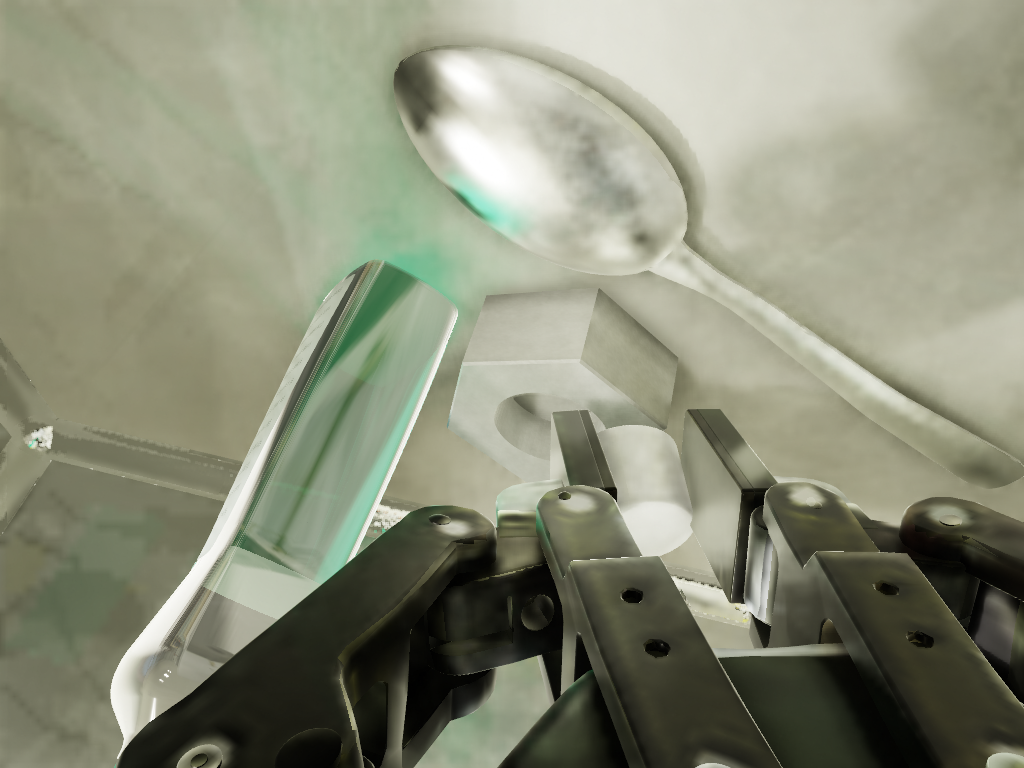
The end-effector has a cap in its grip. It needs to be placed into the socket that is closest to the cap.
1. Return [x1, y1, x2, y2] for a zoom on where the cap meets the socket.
[340, 248, 860, 768]
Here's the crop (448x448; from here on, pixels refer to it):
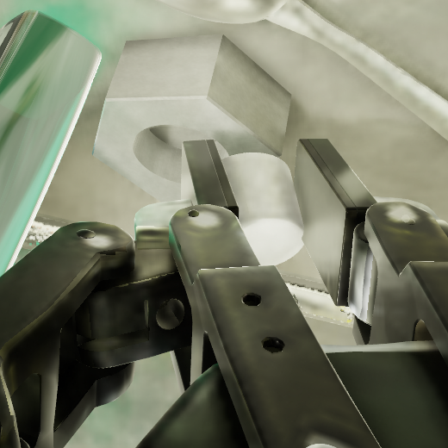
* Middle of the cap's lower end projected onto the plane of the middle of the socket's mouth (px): [247, 160]

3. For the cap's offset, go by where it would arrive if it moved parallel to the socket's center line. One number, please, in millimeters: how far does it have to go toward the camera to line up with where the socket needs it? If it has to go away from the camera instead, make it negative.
-4.7 mm

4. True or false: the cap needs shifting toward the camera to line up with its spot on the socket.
False
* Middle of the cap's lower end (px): [242, 182]
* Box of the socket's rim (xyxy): [132, 124, 230, 184]

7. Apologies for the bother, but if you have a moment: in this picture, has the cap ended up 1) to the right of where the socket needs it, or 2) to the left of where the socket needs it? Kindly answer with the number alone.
1

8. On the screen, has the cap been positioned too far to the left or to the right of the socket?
It has been positioned too far to the right.
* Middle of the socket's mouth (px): [181, 156]
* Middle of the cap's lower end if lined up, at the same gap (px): [175, 176]

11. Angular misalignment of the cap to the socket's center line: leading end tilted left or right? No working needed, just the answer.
Left
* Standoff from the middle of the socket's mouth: 6.4 mm
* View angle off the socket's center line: 56°

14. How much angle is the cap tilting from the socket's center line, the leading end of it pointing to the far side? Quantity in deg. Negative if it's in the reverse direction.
+6

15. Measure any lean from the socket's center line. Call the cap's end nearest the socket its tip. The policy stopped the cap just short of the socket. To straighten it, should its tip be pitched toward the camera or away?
Its tip should be pitched toward the camera.
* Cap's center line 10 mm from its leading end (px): [250, 216]
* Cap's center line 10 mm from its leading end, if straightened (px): [235, 217]
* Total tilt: 20°
